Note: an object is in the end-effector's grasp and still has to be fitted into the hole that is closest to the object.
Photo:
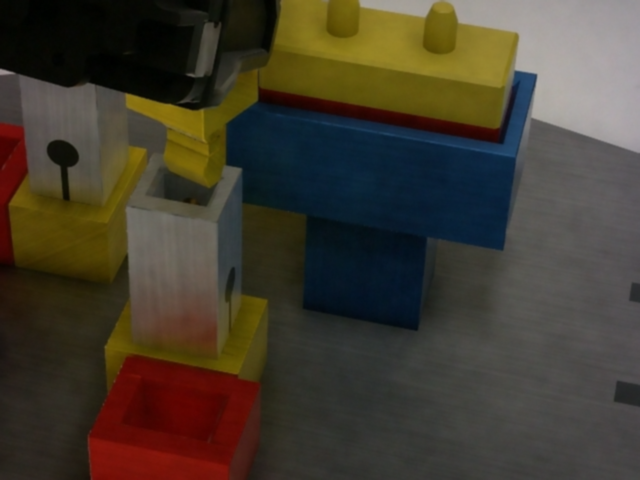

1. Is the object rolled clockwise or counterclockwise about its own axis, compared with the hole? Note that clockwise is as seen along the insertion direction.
Clockwise
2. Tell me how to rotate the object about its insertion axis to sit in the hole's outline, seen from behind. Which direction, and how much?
Counterclockwise, 21.3 degrees
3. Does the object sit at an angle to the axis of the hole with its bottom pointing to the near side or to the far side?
Near side
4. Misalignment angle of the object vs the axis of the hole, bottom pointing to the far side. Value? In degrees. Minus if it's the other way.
-3.3
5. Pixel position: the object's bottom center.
(194, 175)
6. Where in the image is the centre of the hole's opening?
(184, 186)
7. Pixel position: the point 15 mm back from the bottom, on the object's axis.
(192, 121)
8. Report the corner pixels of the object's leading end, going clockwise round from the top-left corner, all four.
(167, 172), (181, 161), (222, 179), (207, 190)
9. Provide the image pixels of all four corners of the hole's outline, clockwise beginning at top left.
(161, 167), (221, 178), (208, 205), (147, 194)
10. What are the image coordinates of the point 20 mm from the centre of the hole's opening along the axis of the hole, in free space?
(183, 116)
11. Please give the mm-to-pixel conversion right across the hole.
4.3
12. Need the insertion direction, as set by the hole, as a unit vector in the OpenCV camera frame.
[-0.04, 0.76, 0.65]
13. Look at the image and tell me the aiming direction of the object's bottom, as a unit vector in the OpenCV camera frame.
[-0.02, 0.80, 0.60]
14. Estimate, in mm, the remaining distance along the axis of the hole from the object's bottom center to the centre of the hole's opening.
3.1 mm
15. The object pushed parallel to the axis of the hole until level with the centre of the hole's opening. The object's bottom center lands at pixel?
(194, 186)
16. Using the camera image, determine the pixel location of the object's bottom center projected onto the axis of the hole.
(184, 175)
